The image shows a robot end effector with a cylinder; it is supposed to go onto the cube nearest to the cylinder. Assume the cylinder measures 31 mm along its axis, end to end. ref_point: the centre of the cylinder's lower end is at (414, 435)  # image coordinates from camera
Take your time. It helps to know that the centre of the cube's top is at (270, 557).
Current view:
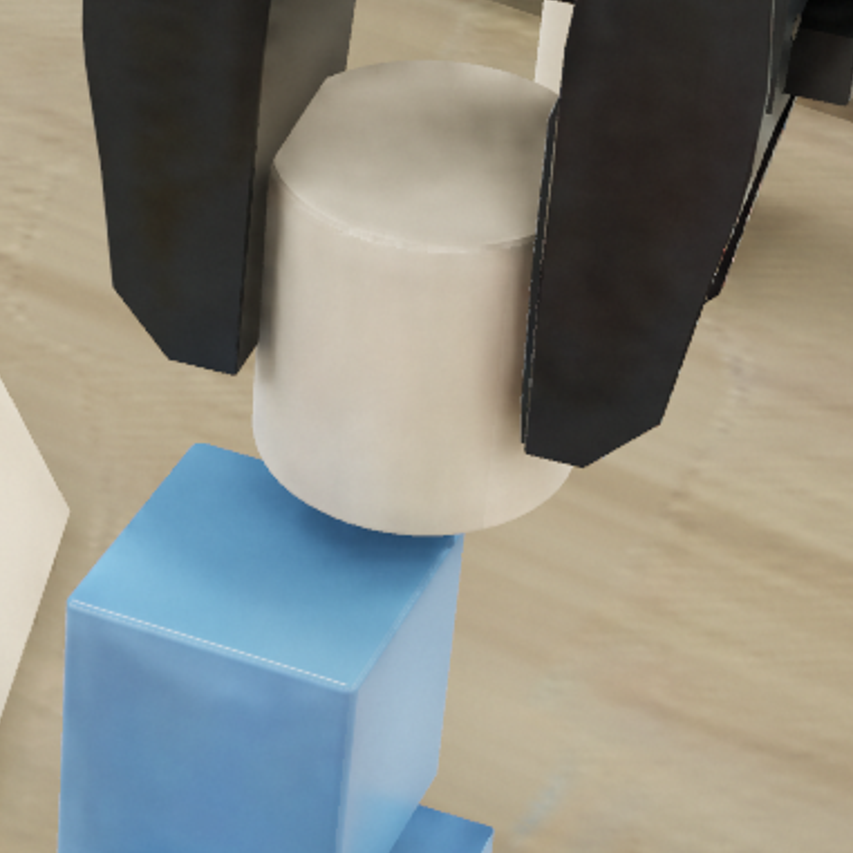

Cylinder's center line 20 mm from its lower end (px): (429, 252)
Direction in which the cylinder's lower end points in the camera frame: [-0.02, 0.79, 0.61]
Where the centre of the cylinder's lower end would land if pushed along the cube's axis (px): (408, 500)

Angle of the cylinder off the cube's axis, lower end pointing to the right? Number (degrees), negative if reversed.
1

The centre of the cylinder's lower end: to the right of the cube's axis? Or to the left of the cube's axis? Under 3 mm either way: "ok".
Right

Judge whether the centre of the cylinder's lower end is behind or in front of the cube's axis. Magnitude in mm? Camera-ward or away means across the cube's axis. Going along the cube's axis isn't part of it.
11 mm behind

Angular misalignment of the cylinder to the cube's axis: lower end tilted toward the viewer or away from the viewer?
Away

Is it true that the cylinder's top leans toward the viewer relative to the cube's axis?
Yes
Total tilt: 5 degrees
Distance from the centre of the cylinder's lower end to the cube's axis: 16 mm
